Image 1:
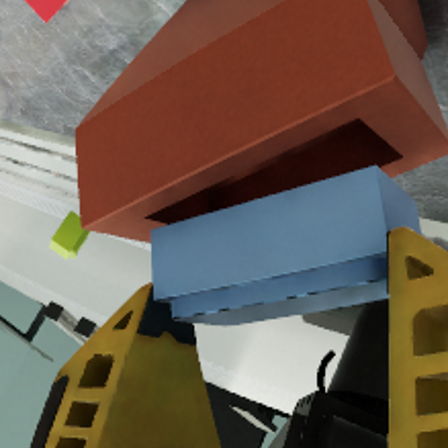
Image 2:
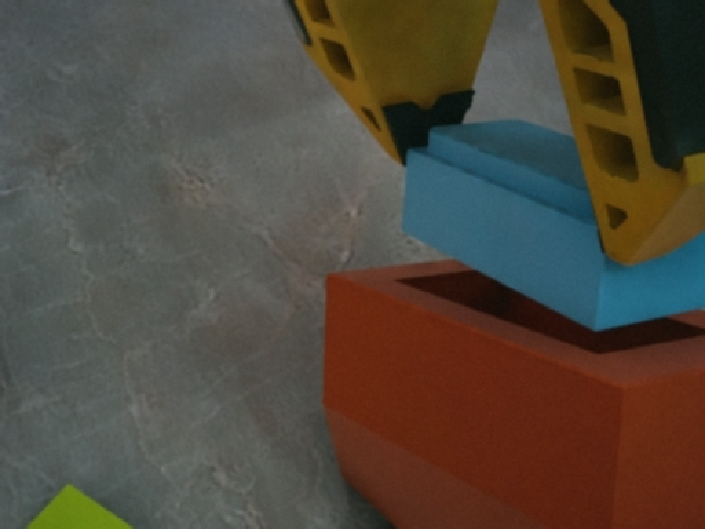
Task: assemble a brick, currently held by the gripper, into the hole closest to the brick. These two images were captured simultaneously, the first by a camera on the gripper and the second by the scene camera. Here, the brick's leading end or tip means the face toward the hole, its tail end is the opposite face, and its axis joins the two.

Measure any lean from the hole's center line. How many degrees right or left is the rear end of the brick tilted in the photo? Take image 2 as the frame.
2° right.
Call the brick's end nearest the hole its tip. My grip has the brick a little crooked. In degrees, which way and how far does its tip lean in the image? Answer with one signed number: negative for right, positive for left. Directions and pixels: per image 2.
2°
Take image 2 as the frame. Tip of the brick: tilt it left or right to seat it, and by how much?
Right by 2°
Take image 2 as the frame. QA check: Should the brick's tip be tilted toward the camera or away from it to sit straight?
The tip should be tilted 7° toward the camera.
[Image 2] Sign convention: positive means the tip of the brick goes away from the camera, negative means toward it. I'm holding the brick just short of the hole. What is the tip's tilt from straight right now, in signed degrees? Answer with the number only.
7
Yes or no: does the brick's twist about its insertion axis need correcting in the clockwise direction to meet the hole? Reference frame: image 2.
No
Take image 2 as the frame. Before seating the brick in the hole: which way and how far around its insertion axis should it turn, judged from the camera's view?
counterclockwise 2°
